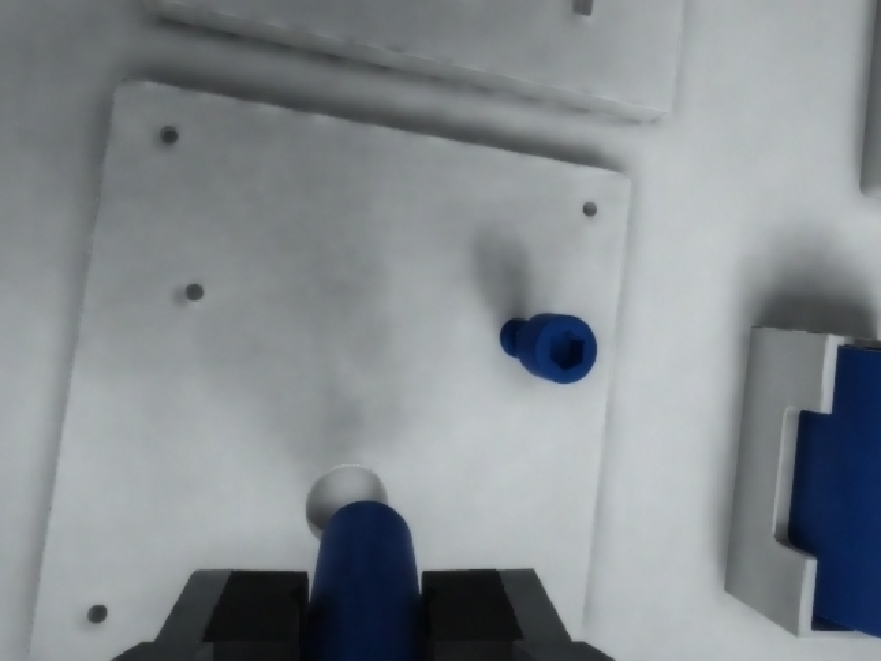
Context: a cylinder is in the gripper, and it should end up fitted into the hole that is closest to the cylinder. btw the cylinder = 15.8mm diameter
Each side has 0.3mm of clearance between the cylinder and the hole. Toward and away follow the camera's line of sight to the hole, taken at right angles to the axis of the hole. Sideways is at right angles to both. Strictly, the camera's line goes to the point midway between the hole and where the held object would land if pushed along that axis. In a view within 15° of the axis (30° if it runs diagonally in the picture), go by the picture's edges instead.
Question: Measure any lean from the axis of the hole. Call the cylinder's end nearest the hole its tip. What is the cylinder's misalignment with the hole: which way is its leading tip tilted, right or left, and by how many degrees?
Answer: Right, 12.2 degrees
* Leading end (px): [366, 545]
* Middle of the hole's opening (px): [347, 506]
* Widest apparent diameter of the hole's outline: 86 px
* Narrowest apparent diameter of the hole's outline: 79 px
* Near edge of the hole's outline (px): [329, 470]
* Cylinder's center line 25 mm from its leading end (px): [365, 634]
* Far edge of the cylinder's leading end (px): [386, 586]
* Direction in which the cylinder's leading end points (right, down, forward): [0.01, -0.01, 1.00]
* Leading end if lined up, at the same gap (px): [366, 545]
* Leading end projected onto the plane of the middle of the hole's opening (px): [347, 506]
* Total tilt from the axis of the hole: 12.8°
